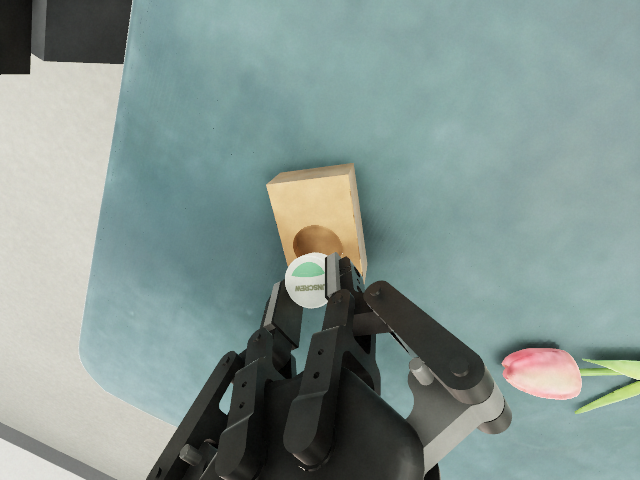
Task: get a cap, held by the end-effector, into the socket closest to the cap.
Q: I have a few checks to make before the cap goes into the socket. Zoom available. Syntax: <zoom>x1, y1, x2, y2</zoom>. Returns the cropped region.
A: <zoom>260, 190, 400, 330</zoom>
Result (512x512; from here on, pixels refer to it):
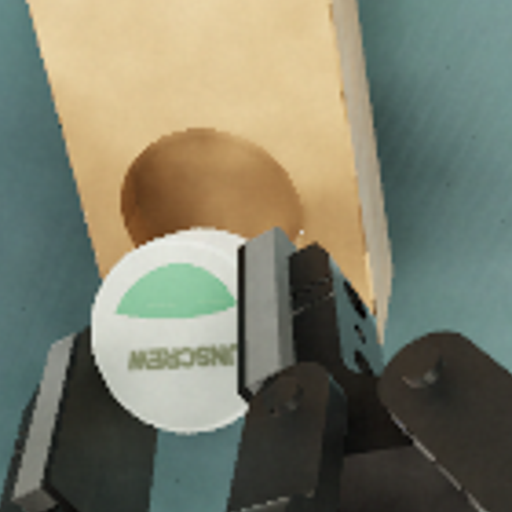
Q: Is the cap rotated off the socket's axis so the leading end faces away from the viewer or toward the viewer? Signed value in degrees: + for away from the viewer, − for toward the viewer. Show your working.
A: Leading end at (207, 322)
10 mm back along its center line: (187, 332)
If it were straight, that would be at (193, 357)
The difference has a component of 16.9 px toward the viewer
At about 4.91 px/mm, that's 16.9 / 4.91 = 3.4 mm
Its rear end leans asin(3.4 / 10) = 20° that way, so its leading end points away from the viewer
Answer: 20
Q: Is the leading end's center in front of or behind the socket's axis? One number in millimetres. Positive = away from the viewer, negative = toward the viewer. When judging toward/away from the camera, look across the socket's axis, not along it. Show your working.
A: Leading end at (207, 322), socket at (210, 213)
Gap along the axis ≈ 19.9 mm
Pushed straight in, it lands at (230, 260)
Its miss has a component of 35.7 px away from the viewer
Scale that way ≈ 4.61 px/mm
Offset = 35.7 / 4.61 = 7.7 mm
Answer: 7.7
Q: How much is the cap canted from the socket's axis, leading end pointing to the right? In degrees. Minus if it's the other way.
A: 14
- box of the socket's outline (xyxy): [120, 129, 302, 292]
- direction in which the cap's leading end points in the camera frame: [0.31, -0.05, 0.95]
